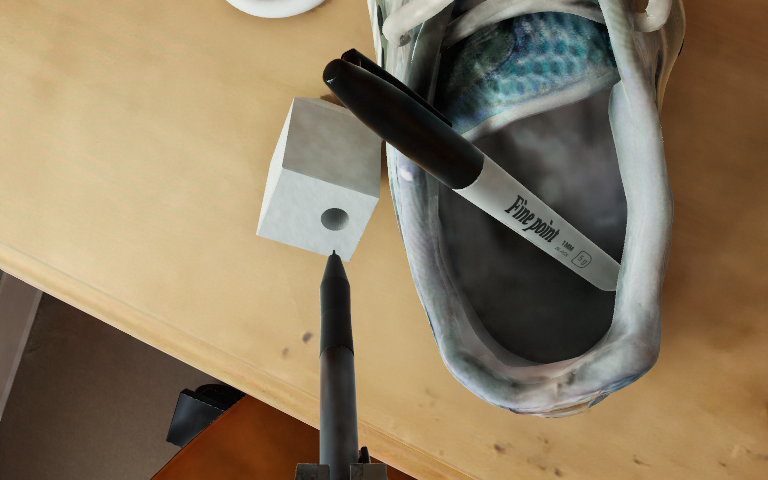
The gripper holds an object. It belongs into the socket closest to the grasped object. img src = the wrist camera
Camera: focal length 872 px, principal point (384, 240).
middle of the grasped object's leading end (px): (333, 250)
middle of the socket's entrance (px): (335, 219)
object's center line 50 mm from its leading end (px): (339, 356)
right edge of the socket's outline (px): (349, 220)
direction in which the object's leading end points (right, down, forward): [-0.08, -0.54, 0.84]
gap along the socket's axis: 13 mm
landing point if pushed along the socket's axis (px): (335, 225)
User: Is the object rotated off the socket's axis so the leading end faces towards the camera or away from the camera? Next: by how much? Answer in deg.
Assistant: away, 6°
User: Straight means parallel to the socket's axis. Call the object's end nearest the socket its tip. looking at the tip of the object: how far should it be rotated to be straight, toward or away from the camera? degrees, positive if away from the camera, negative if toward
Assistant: -6°
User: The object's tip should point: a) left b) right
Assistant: b
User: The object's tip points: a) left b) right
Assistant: a
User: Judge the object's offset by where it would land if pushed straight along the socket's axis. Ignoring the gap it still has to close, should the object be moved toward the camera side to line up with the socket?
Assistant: Yes
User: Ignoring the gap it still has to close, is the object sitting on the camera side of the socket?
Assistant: No
